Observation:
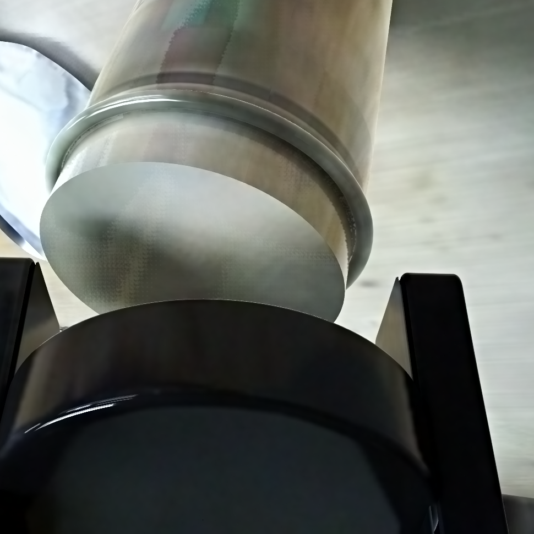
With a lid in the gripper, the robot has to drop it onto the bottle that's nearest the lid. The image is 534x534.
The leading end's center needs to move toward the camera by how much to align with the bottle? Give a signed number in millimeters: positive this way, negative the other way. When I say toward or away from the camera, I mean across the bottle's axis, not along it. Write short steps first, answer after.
Leading end at x=214, y=429, bottle at x=187, y=272
Gap along the axis ≈ 23.0 mm
Pushed straight on, it lands at x=250, y=277
Its miss has a component of 12.0 px toward the camera
Scale that way ≈ 4.01 px/mm
Offset = 12.0 / 4.01 = 3.0 mm
=> -3.0
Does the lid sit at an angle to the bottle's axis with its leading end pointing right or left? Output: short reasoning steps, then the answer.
Leading end at x=214, y=429
10 mm back along its center line: x=211, y=511
If it were straight, that would be at x=194, y=512
The difference has a component of 15.1 px right
At about 8.96 px/mm, that's 15.1 / 8.96 = 1.7 mm
Its tail end leans asin(1.7 / 10) = 10° that way, so its leading end points left
=> left
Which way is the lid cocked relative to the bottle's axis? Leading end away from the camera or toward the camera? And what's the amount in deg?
away, 7 degrees
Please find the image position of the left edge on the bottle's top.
x=38, y=230
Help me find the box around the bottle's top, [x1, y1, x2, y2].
[40, 162, 343, 357]
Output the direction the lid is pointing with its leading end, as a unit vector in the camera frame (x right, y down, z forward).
[0.04, -0.67, 0.74]
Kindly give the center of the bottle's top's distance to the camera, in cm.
11.2 cm
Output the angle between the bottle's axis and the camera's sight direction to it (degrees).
56 degrees
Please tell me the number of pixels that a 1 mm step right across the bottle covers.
6.9
